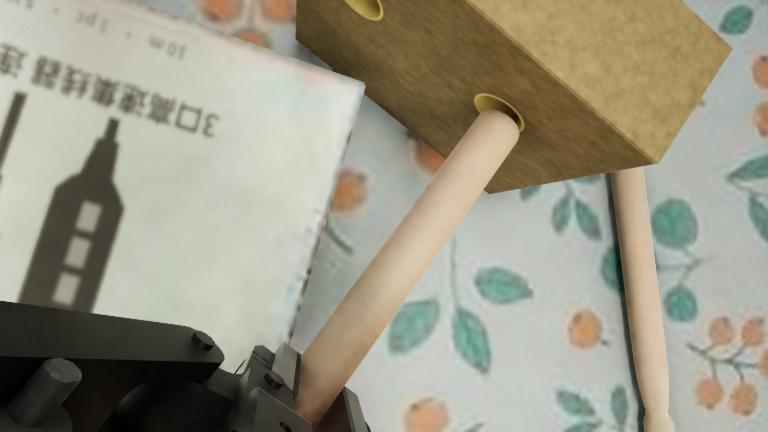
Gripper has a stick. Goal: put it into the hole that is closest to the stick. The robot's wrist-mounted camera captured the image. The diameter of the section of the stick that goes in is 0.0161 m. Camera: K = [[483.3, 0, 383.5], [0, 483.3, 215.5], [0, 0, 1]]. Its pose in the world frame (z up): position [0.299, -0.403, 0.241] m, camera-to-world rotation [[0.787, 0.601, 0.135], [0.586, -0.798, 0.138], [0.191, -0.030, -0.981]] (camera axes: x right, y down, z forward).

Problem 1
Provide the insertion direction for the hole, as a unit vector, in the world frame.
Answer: [0.00, 1.00, 0.00]

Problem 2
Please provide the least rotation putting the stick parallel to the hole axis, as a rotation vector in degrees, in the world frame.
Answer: [4, 0, 1]

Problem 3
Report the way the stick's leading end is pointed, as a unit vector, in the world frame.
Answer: [0.02, 1.00, -0.07]

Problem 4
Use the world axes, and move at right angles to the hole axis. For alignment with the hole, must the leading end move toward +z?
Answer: no

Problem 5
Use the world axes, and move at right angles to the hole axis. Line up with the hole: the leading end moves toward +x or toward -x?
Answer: -x

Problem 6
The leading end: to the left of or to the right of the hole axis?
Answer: right

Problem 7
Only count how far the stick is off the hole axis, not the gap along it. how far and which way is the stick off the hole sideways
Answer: 2.9 mm right

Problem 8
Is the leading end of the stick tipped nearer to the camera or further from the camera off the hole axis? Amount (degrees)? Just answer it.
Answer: 4° further

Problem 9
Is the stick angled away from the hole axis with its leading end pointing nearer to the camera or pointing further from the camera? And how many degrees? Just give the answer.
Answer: 4° further
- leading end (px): [504, 119]
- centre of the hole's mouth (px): [498, 113]
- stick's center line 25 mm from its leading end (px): [465, 173]
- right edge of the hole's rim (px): [520, 128]
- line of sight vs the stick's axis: 61°
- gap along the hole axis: 1.8 mm
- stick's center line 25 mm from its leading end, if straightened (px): [464, 175]
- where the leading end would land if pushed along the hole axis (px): [507, 115]
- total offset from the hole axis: 3.7 mm
